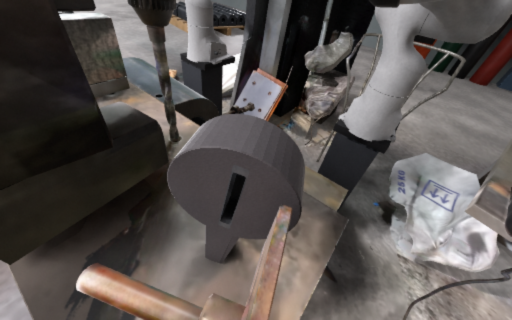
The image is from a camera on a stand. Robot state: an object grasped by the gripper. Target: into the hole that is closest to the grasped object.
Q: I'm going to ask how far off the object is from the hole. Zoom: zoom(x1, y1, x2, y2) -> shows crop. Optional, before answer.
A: zoom(180, 100, 400, 320)
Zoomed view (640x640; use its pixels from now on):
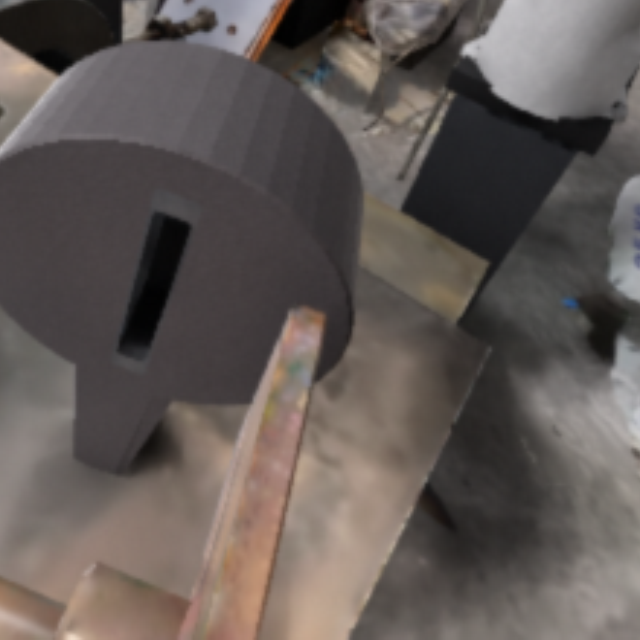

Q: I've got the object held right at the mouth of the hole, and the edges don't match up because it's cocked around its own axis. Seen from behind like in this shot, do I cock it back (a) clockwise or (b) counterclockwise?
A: a

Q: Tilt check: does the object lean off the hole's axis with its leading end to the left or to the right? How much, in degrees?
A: Right, 3.5°

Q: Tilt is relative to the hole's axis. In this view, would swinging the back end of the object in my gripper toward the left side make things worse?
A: Yes

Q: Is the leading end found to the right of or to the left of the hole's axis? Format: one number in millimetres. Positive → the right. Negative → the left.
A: 29

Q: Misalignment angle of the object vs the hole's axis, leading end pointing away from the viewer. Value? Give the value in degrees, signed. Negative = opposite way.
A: 1.1

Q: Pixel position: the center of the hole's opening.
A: (149, 297)

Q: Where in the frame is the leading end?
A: (277, 381)

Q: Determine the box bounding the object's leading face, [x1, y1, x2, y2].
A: [238, 297, 330, 444]

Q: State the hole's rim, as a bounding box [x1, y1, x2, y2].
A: [115, 209, 193, 363]

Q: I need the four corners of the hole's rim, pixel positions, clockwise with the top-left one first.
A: (153, 209), (193, 223), (145, 363), (115, 352)

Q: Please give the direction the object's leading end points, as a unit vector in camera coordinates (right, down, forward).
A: [0.29, -0.60, 0.74]

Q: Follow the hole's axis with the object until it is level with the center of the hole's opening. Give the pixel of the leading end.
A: (285, 338)

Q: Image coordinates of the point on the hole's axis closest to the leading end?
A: (132, 337)

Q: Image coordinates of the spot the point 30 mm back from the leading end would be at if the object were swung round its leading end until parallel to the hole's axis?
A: (245, 553)
